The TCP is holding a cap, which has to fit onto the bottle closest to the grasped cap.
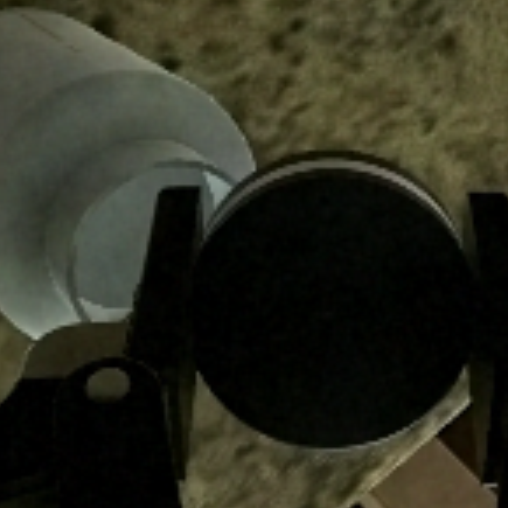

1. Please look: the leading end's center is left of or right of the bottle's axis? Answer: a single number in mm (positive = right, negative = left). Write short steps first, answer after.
Leading end at (330, 278), bottle at (168, 258)
Gap along the axis ≈ 20.3 mm
Pushed straight on, it lands at (273, 235)
Its miss has a component of 107.1 px right
Scale that way ≈ 5.99 px/mm
Offset = 107.1 / 5.99 = 17.9 mm
Answer: 17.9

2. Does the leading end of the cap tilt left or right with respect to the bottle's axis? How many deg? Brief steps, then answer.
Leading end at (330, 278)
10 mm back along its center line: (331, 306)
If it were straight, that would be at (363, 303)
The difference has a component of 29.1 px left
At about 6.52 px/mm, that's 29.1 / 6.52 = 4.5 mm
Its tail end leans asin(4.5 / 10) = 27° that way, so its leading end points right
Answer: Right, 27°

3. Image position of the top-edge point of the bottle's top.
(165, 159)

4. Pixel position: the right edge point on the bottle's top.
(262, 241)

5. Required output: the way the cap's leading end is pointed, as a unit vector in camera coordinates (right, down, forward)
[-0.02, -0.19, 0.98]

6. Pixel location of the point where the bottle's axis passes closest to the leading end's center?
(216, 305)

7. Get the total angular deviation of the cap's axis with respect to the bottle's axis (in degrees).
27°
